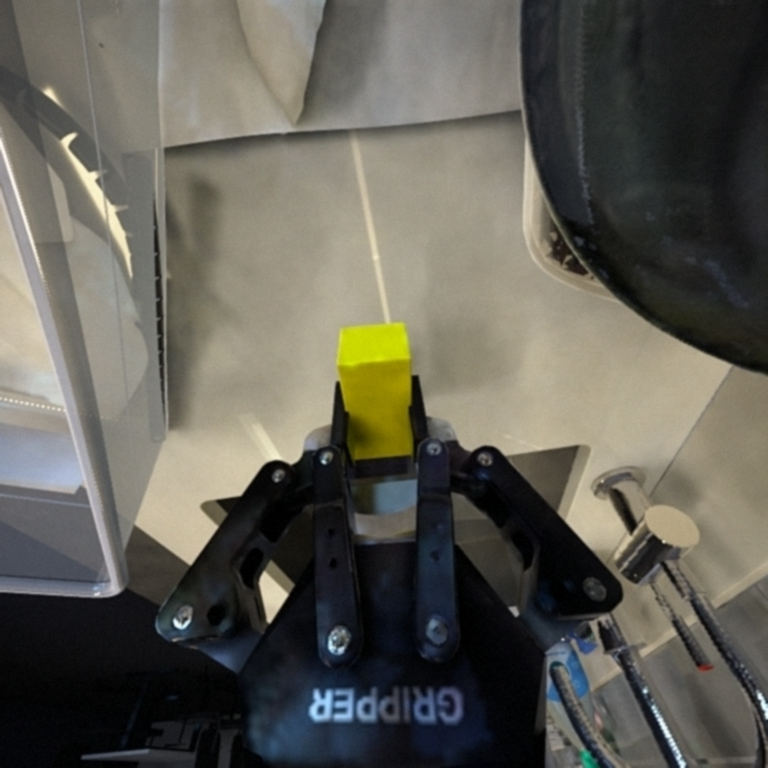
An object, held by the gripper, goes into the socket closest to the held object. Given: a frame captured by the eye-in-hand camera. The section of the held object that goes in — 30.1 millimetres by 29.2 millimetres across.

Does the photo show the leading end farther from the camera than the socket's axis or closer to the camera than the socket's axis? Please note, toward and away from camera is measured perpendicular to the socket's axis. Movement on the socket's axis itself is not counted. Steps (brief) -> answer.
Leading end at (382, 436), socket at (378, 452)
Gap along the axis ≈ 4.1 mm
Pushed straight in, it lands at (382, 441)
Its miss has a component of 10.6 px farther from the camera
Scale that way ≈ 1.45 px/mm
Offset = 10.6 / 1.45 = 7.3 mm
=> Farther

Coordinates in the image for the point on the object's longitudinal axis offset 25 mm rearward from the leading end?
(378, 402)

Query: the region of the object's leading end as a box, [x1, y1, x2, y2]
[354, 415, 412, 460]

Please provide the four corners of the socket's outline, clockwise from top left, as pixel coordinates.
(349, 434), (403, 428), (410, 473), (348, 479)

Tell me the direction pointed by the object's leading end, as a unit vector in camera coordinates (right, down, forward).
[0.07, 0.77, 0.64]

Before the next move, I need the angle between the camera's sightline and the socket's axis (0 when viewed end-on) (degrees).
39

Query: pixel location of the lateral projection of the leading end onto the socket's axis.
(377, 447)
